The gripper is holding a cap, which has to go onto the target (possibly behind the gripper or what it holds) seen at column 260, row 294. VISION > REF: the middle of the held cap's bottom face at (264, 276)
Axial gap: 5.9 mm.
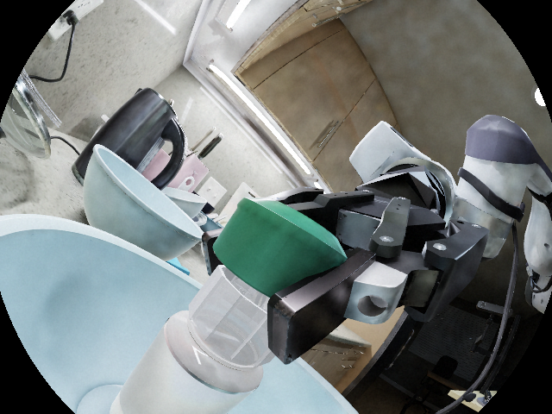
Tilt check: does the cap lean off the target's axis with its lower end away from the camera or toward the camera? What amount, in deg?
away, 6 degrees

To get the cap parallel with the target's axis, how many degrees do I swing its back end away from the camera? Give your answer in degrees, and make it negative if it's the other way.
6

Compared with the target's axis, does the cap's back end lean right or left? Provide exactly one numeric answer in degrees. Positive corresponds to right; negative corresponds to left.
-3

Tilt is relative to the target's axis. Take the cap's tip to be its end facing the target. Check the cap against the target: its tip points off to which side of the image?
Right

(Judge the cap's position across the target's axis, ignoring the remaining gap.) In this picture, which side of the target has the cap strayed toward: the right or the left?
It has strayed toward the left.

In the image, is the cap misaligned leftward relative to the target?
Yes
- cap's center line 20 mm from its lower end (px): (296, 227)
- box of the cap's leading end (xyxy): [212, 244, 314, 313]
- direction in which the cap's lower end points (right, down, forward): [-0.54, 0.83, -0.12]
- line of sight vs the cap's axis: 78 degrees
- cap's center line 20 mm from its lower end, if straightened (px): (298, 229)
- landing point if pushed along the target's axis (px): (253, 290)
